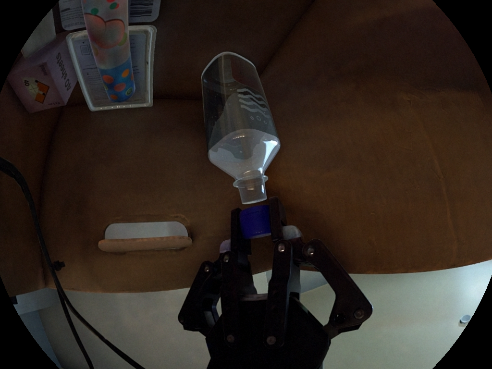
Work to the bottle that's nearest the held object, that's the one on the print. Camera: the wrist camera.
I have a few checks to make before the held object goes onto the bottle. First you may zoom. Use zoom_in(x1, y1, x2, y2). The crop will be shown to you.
zoom_in(220, 160, 320, 260)
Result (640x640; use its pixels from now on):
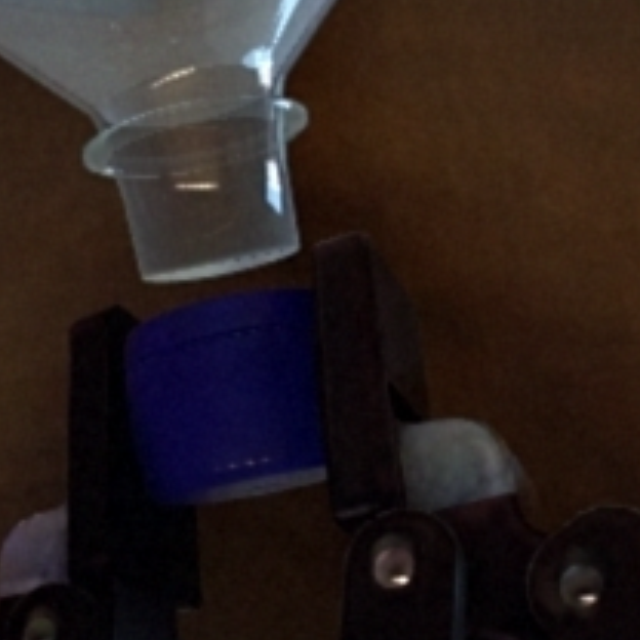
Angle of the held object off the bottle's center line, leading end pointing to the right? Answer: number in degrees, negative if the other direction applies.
0
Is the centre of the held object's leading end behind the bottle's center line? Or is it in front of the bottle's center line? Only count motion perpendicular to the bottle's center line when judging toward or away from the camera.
in front
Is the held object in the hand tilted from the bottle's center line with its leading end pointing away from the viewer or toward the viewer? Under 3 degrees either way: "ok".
away
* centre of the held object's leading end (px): (232, 320)
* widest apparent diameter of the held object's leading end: 222 px
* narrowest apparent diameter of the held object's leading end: 51 px
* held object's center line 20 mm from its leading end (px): (262, 472)
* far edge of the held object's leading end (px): (237, 343)
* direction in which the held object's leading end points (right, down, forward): [-0.17, -0.91, 0.37]
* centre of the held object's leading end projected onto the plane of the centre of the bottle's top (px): (218, 246)
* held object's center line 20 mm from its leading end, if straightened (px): (262, 472)
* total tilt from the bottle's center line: 7 degrees
